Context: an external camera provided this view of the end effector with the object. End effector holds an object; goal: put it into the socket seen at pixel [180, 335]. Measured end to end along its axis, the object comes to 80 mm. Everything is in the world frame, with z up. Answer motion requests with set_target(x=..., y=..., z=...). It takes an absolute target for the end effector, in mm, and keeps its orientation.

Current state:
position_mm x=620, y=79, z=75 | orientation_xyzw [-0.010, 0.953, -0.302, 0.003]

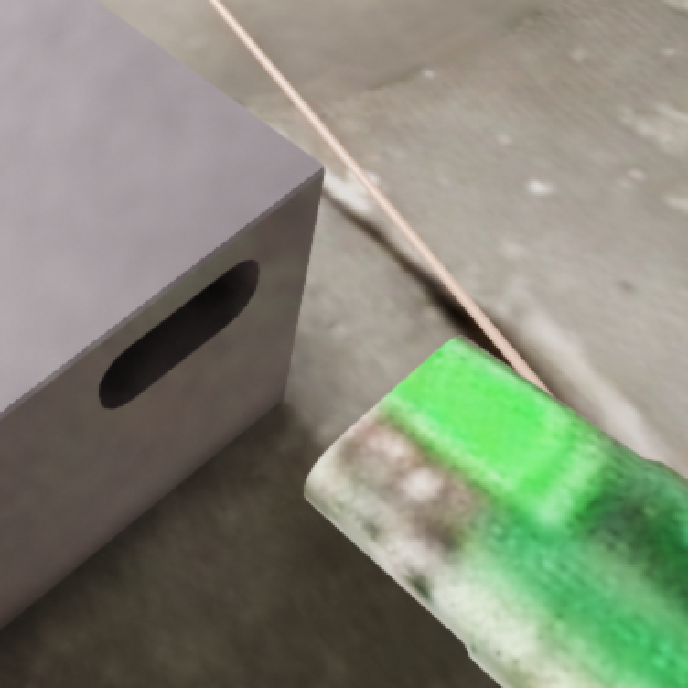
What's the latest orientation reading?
[-0.010, 0.953, -0.302, 0.003]
